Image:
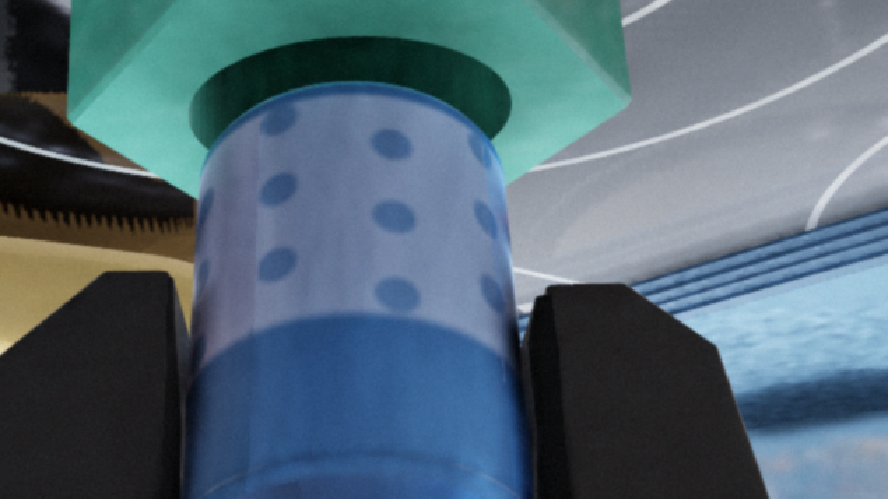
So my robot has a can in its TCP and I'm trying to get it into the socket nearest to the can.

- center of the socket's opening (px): (350, 115)
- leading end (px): (351, 179)
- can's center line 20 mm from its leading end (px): (356, 419)
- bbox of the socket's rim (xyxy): [188, 36, 510, 182]
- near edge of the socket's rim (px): (346, 36)
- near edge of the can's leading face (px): (347, 74)
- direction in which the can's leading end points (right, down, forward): [0.00, -0.73, 0.68]
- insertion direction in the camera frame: [-0.03, -0.89, 0.46]
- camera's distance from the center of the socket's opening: 12.5 cm
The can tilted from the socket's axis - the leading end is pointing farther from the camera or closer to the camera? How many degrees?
farther, 16 degrees
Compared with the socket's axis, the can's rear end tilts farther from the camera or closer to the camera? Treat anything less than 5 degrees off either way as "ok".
closer
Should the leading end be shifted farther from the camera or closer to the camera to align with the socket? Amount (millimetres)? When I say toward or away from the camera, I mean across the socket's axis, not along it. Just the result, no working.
0 mm
